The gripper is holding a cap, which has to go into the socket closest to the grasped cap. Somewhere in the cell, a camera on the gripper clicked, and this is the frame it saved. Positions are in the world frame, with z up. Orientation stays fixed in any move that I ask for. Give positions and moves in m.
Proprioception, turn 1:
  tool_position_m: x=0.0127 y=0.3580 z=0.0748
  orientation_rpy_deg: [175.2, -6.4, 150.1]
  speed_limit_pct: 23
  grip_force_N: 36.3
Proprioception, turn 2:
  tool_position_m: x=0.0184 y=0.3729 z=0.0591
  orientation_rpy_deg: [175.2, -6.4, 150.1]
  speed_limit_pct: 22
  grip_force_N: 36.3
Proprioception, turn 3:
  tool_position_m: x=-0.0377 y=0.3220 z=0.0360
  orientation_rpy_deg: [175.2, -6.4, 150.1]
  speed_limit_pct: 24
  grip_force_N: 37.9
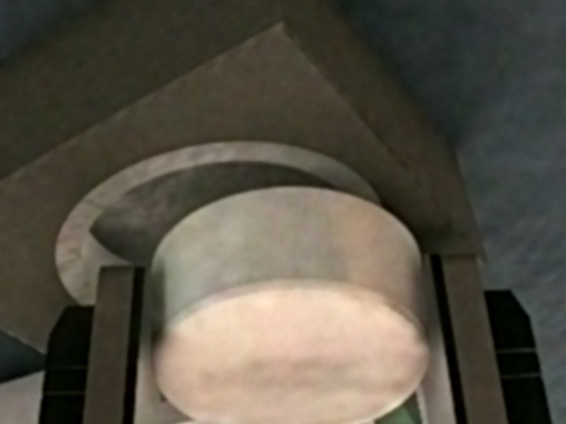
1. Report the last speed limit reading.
24%
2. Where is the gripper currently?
x=-0.0377 y=0.3220 z=0.0360
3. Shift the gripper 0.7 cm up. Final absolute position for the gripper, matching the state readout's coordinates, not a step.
x=-0.0377 y=0.3220 z=0.0430
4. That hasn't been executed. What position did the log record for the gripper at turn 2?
x=0.0184 y=0.3729 z=0.0591
